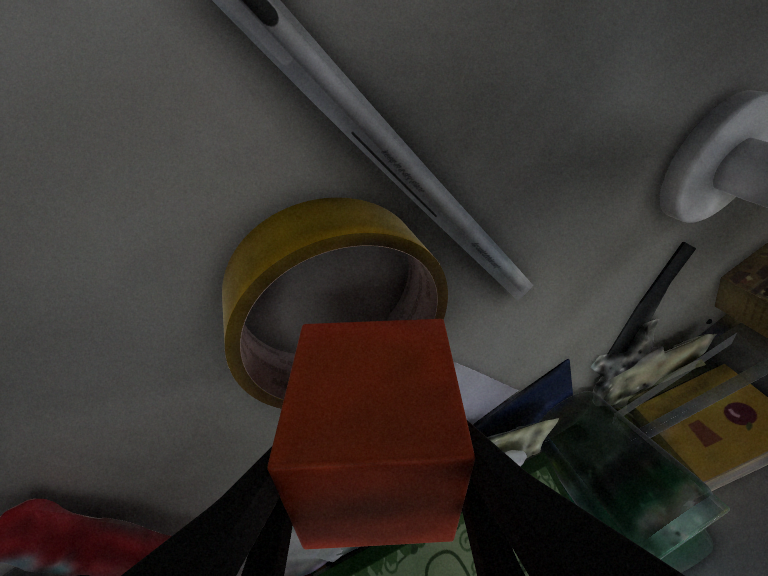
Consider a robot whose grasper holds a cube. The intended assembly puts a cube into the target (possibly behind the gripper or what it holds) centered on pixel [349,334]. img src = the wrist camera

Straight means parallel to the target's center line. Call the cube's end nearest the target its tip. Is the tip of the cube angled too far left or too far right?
Too far right
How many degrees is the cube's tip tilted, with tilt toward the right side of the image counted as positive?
18.7°
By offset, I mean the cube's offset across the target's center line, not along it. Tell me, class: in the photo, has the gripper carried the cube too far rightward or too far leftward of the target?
It has carried it too far rightward.
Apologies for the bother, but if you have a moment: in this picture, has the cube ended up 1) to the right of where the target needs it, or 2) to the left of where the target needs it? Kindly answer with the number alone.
1
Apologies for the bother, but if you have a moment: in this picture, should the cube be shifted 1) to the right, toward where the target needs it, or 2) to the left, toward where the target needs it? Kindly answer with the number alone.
2
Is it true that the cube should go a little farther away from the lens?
No
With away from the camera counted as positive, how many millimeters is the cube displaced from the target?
11.6 mm
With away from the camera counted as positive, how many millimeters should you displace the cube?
-11.6 mm
